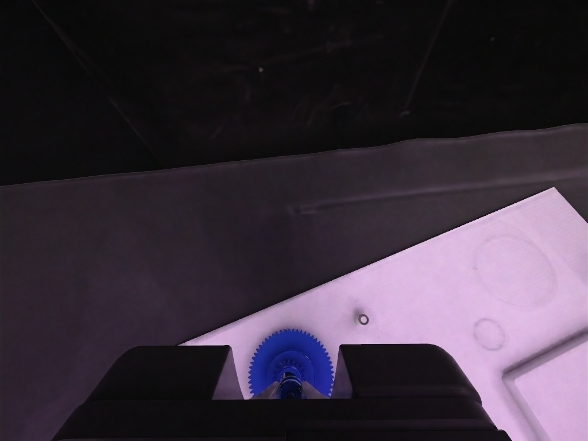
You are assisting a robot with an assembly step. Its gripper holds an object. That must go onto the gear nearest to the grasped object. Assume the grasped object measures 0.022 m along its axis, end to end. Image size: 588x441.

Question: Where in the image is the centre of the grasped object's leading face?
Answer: (291, 390)
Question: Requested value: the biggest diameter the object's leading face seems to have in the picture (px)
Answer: 30 px
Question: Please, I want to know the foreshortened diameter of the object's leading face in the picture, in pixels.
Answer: 26 px
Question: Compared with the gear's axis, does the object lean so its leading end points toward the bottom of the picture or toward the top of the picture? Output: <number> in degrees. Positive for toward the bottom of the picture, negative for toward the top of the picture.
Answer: 0
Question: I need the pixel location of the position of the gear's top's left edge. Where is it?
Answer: (275, 381)
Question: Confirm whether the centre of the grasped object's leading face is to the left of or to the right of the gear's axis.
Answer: right
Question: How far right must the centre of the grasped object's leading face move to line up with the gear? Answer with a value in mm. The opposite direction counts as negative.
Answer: -2.2
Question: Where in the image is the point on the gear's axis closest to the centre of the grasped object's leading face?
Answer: (287, 385)
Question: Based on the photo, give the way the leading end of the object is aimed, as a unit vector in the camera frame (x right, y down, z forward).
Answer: [0.00, 0.40, 0.92]
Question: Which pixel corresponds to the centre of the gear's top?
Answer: (288, 381)
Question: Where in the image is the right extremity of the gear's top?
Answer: (300, 381)
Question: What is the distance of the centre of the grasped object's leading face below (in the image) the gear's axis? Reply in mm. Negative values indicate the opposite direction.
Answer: 2.5
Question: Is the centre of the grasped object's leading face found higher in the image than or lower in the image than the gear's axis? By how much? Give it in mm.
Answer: lower, 2.5 mm
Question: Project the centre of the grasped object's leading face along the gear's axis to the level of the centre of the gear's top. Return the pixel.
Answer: (291, 386)
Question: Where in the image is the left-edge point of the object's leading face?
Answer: (278, 390)
